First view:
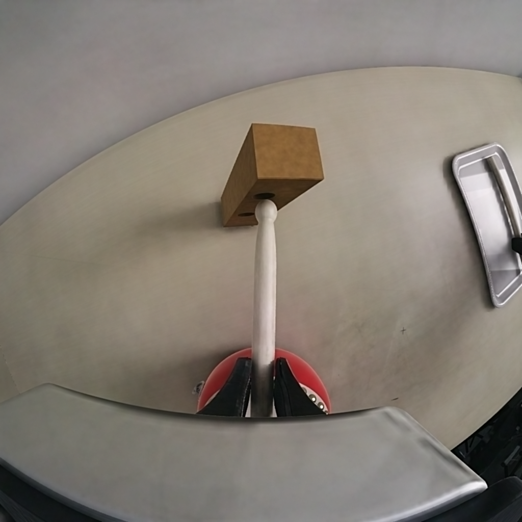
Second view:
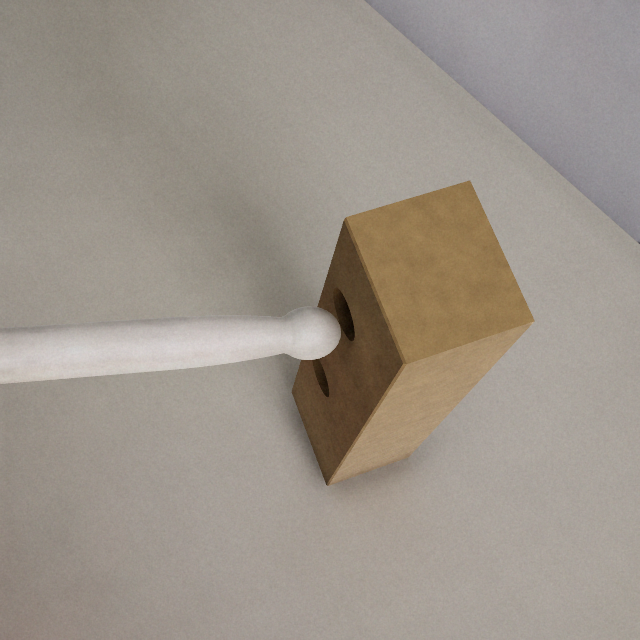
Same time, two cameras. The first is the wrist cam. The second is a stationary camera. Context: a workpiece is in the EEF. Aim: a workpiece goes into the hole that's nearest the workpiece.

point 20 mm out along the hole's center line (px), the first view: (266, 224)

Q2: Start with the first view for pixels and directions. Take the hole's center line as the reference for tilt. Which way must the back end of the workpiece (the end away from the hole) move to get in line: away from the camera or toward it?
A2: Away from the camera

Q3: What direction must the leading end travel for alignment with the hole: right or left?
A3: left

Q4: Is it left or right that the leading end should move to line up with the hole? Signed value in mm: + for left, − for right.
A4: 1.6
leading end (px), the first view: (266, 200)
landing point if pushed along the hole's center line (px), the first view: (266, 197)

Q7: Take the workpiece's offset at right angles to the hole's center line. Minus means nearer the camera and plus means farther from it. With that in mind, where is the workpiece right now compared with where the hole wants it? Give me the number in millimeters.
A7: +5.1 mm
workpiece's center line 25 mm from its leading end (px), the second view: (255, 337)
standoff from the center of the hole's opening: 1.8 mm

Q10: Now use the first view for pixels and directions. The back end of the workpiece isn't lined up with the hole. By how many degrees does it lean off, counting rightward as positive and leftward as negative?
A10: -6°
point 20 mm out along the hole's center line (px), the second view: (277, 335)
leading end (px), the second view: (339, 330)
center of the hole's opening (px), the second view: (343, 314)
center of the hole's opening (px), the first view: (263, 196)
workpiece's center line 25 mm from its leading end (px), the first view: (265, 233)
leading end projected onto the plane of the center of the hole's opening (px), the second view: (345, 329)
